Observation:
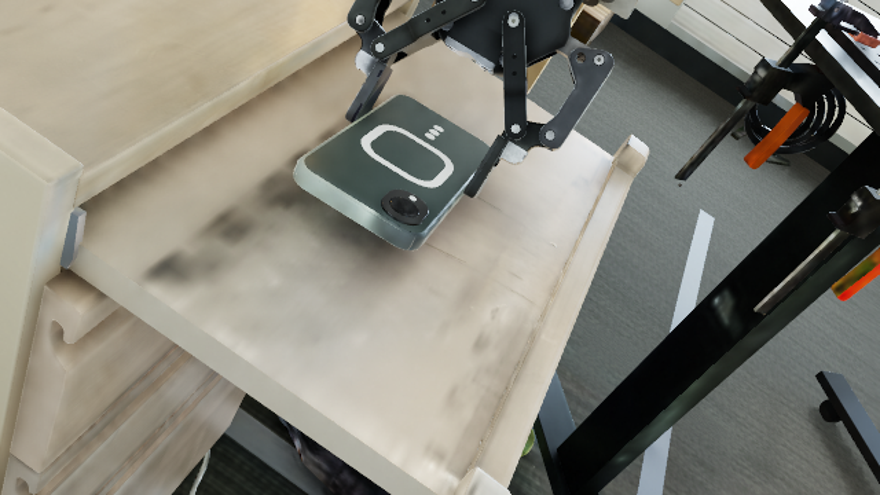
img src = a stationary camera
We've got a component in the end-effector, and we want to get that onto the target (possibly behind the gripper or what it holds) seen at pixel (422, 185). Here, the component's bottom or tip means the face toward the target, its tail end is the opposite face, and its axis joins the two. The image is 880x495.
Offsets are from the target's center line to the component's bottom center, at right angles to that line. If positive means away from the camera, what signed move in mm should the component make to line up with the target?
+18.9 mm

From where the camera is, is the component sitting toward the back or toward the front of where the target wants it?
front

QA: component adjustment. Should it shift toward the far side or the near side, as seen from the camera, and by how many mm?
Far side, 18.9 mm

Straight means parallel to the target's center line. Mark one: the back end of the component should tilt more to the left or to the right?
right

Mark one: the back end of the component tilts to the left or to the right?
left

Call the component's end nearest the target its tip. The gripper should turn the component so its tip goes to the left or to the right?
So the tip goes to the left.

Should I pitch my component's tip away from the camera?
Yes.

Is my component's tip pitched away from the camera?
No.

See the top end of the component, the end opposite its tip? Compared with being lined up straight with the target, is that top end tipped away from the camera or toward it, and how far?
Away from the camera, 7 degrees.

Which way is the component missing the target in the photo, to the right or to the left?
It's missing it to the left.
